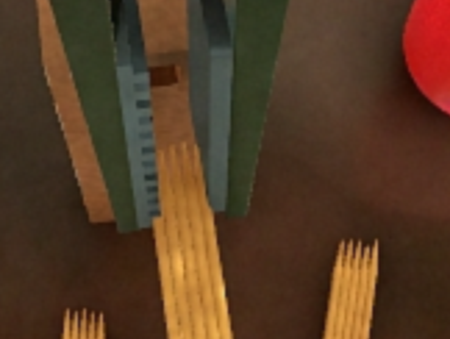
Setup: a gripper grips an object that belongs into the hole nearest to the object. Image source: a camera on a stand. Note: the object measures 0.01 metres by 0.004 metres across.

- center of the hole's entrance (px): [141, 79]
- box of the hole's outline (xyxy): [101, 63, 179, 93]
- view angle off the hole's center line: 62°
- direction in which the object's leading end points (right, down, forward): [-0.13, -0.94, 0.33]
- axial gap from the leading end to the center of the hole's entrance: 13.9 mm
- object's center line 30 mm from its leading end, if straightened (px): [194, 314]
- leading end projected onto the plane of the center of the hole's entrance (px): [161, 74]
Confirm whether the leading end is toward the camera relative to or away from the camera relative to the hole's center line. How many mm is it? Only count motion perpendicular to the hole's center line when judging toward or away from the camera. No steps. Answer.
toward, 0.8 mm
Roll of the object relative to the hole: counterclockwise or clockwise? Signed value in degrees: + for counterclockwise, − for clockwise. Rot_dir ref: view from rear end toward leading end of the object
1
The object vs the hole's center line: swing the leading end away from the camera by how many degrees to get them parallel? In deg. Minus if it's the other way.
0
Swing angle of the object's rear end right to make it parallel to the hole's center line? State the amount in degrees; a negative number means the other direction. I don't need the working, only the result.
-1
